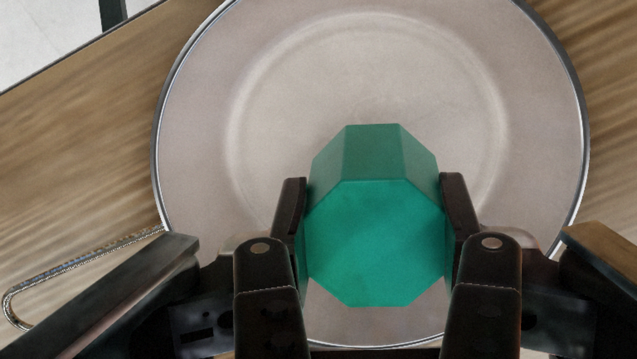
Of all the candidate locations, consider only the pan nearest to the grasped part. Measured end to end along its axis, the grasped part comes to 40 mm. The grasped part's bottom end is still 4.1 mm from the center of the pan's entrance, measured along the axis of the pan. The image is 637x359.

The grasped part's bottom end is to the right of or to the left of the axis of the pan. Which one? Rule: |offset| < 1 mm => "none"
right

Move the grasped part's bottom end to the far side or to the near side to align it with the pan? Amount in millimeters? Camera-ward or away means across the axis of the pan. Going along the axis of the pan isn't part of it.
0.3 mm to the far side

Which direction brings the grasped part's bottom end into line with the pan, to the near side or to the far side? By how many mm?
0.3 mm to the far side

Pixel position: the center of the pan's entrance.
(368, 176)

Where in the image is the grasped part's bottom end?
(373, 180)

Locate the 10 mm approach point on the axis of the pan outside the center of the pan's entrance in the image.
(370, 190)

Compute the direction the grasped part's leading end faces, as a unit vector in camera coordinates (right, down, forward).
[0.07, -0.42, 0.91]

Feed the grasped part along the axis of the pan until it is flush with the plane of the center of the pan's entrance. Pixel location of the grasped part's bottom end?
(372, 175)

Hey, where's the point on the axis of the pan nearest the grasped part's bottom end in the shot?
(369, 181)

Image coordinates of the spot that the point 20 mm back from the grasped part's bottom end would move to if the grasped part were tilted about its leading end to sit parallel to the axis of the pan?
(378, 210)
